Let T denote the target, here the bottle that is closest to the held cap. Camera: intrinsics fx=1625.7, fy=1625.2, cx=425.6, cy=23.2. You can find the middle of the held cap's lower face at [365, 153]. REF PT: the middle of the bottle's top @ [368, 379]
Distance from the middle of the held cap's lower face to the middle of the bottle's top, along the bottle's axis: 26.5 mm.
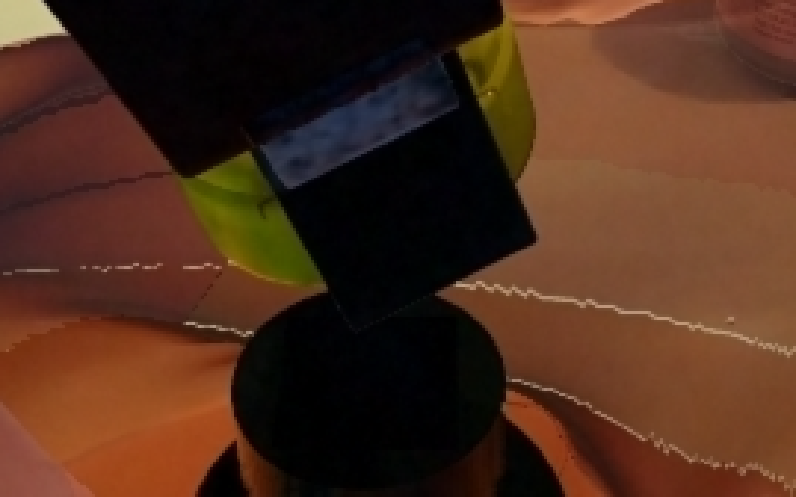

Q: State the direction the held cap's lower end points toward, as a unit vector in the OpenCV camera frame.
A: [0.27, 0.76, 0.59]
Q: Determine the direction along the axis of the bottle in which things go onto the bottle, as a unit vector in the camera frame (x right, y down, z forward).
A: [0.03, 0.83, 0.56]
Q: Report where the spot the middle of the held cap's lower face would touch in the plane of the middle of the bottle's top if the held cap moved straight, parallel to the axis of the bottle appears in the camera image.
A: [375, 321]
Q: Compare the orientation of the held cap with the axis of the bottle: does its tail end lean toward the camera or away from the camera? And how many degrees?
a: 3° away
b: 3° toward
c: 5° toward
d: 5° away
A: b
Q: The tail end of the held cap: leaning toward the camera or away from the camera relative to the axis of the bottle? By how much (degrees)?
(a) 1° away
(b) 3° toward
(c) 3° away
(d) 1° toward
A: b
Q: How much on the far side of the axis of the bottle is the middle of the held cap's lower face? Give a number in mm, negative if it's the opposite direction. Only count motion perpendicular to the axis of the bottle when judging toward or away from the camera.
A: +9.6
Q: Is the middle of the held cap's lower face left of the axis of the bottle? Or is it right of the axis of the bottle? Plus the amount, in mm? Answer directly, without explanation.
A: 1.3 mm right
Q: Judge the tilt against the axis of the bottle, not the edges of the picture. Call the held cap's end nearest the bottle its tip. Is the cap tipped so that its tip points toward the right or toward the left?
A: Its tip points toward the right.
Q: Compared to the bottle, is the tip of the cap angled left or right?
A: Right.
